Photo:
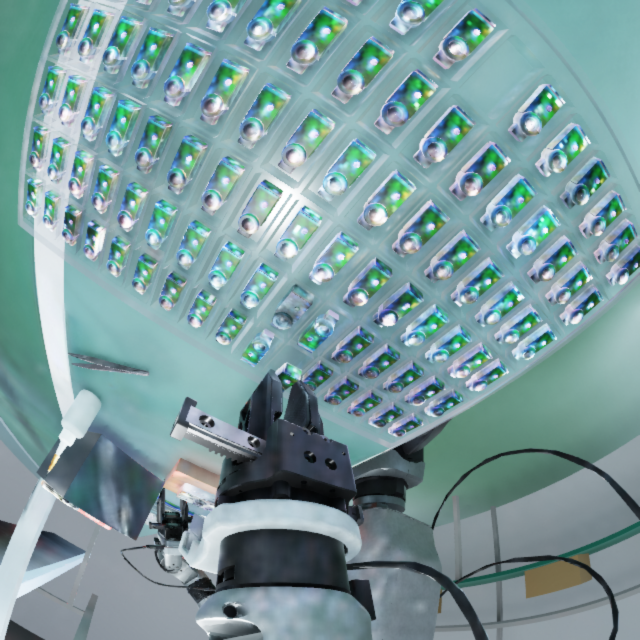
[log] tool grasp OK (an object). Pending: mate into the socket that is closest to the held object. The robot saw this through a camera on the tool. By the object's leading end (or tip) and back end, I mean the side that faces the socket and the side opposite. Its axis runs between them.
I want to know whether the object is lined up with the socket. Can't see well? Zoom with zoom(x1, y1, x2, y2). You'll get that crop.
zoom(230, 310, 340, 420)
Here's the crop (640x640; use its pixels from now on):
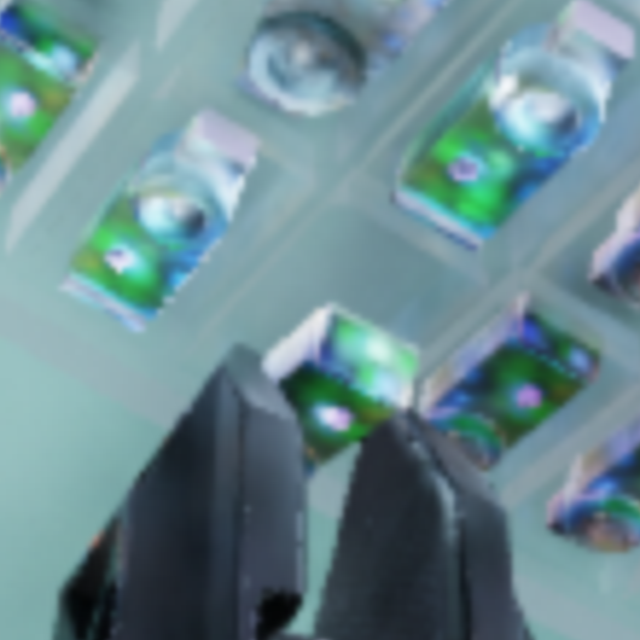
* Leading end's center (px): (307, 382)
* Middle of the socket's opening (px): (325, 330)
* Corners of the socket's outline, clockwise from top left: (335, 197), (490, 288), (316, 444), (175, 366)
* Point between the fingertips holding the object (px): (312, 389)
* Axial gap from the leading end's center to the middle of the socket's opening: 11.9 mm
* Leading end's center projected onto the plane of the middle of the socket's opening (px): (328, 308)
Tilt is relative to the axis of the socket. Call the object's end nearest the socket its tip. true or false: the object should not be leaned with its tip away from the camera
false
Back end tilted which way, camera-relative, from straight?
Away from the camera.
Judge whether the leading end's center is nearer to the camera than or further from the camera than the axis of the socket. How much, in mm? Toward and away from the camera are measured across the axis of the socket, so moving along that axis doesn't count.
4.1 mm nearer
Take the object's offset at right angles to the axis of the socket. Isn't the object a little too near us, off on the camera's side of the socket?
Yes
